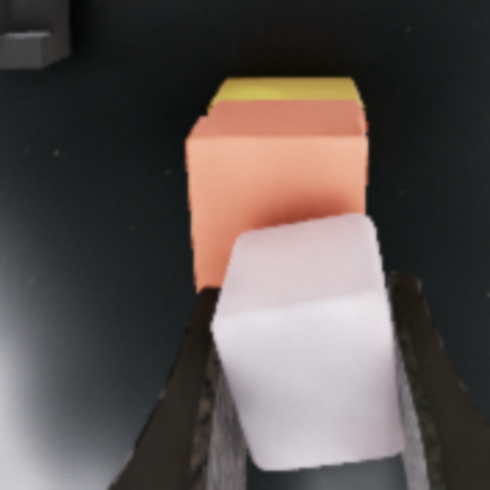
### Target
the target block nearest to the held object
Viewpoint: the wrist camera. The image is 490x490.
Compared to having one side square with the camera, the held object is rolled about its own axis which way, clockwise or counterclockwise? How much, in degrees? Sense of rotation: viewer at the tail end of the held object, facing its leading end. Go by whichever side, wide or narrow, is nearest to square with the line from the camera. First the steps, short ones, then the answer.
Across its leading end, its midline runs from (250, 305) to (383, 285)
Square to the camera, that would run from (249, 294) to (384, 296)
So it's rolled about 11° counterclockwise
So: 11° counterclockwise
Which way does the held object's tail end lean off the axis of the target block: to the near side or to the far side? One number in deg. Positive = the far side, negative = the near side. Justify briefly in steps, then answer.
If it were straight, the held object would be seen about 29° from end-on
It's seen about 29° from end-on
Its tail end leans 29 - 29 = 0°
So: 0
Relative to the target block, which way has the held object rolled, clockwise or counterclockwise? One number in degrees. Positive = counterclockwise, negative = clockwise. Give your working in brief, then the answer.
Across its leading end, its midline runs from (250, 305) to (383, 285)
Matched to the target block, that would run from (249, 294) to (384, 296)
So it's rolled about 11° counterclockwise
So: 11
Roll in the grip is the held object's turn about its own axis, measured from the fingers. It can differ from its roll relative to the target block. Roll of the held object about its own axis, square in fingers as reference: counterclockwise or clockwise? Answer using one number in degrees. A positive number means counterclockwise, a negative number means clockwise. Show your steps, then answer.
Across its leading end, its midline runs from (250, 305) to (383, 285)
Square in the fingers, that would run from (249, 300) to (384, 290)
So it's rolled about 5° counterclockwise
So: 5
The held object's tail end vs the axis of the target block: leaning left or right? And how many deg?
1° left
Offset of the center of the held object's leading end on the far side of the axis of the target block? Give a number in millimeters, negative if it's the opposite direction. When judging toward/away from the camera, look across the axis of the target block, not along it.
13.6
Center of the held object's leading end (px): (316, 295)
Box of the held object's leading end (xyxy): [231, 207, 393, 371]
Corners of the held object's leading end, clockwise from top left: (231, 231), (371, 207), (393, 353), (268, 371)
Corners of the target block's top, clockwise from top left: (183, 136), (368, 135), (361, 306), (196, 305)
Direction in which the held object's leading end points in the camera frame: [0.07, -0.45, 0.89]
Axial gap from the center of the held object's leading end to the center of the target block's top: 2.7 mm
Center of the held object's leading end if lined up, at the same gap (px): (276, 230)
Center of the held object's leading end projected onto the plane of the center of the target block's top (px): (316, 289)
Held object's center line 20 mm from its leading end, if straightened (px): (318, 353)
